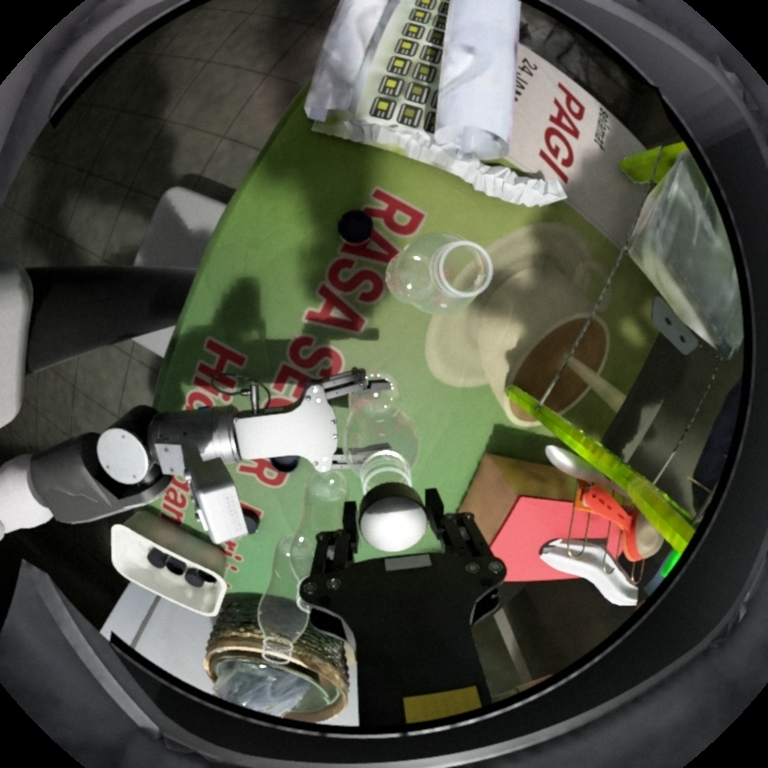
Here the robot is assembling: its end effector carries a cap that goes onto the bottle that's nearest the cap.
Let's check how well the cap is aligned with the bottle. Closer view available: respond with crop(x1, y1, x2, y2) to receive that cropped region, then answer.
crop(330, 440, 450, 560)
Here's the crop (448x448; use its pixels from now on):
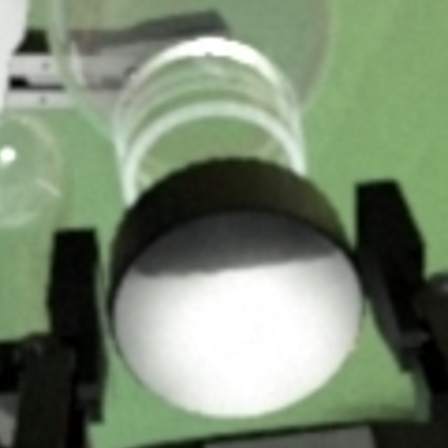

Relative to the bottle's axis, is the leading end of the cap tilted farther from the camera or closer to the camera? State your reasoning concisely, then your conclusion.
If it were straight, the cap would be seen about 39° from end-on
It's seen about 30° from end-on
Its rear end leans 39 - 30 = 9° closer to the camera, so its leading end points farther from the camera
Answer: Farther

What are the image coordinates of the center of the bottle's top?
[215, 184]

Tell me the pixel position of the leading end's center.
[229, 263]

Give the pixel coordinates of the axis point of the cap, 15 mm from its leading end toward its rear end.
[237, 309]

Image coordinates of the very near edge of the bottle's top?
[203, 106]

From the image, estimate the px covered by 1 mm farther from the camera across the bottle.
4.5

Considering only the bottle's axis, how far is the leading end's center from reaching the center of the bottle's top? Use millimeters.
21.4 mm

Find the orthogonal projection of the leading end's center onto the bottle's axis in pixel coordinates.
[226, 255]

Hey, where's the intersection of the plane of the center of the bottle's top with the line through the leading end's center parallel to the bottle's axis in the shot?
[218, 191]

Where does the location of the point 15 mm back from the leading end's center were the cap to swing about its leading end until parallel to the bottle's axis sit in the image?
[238, 320]
